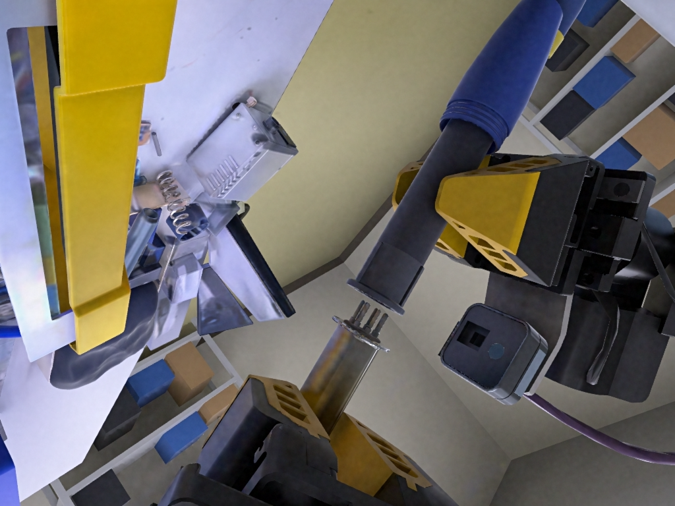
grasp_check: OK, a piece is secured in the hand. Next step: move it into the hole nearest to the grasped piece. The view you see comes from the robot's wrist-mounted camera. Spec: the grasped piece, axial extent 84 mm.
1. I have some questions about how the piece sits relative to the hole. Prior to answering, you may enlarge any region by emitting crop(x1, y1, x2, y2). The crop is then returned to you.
crop(310, 270, 450, 410)
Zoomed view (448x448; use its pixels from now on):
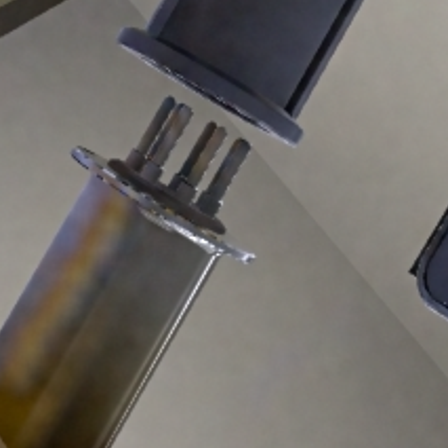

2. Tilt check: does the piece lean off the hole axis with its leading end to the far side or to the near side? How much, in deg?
near side, 1 deg

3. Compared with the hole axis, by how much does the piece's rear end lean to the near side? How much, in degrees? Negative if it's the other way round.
-1

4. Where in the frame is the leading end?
(211, 119)

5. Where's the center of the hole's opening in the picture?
(204, 94)

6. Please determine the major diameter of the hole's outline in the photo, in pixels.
149 px

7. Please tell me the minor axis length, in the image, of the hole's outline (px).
5 px

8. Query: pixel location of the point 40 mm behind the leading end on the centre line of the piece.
(62, 375)

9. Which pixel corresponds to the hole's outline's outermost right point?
(269, 132)

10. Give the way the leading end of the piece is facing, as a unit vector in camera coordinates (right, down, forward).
[0.51, -0.86, 0.07]

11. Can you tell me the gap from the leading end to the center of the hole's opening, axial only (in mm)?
2.9 mm

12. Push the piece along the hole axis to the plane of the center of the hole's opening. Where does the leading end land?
(221, 101)
